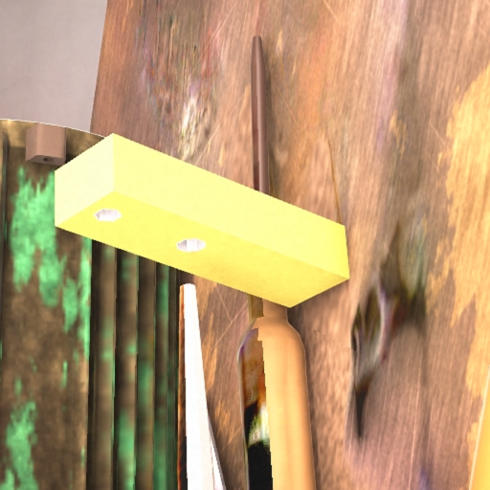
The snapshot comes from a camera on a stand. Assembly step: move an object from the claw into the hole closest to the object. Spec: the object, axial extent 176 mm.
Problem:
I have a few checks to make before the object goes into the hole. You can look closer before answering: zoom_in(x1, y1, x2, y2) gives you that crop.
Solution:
zoom_in(110, 210, 280, 380)
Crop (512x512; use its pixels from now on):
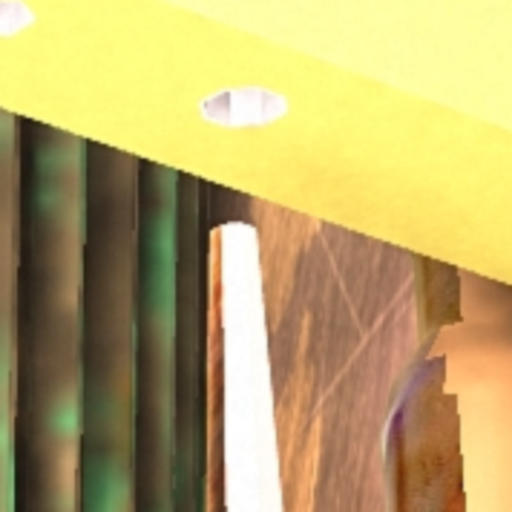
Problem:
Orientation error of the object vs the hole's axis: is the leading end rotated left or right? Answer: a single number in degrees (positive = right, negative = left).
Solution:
0
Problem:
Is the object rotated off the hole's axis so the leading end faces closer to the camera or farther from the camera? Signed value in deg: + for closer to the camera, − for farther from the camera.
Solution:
0
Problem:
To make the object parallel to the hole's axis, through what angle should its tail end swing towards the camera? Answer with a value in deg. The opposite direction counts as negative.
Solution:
0
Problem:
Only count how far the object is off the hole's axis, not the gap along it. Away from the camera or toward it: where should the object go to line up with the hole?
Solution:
Away from it
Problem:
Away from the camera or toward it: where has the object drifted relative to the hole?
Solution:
Toward it
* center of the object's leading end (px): (233, 233)
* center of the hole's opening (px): (243, 107)
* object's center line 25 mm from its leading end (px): (241, 424)
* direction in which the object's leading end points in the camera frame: [-0.05, -0.89, 0.45]
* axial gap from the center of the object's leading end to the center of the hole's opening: 18 mm
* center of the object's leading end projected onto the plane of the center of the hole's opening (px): (228, 99)
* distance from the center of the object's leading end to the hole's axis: 3 mm
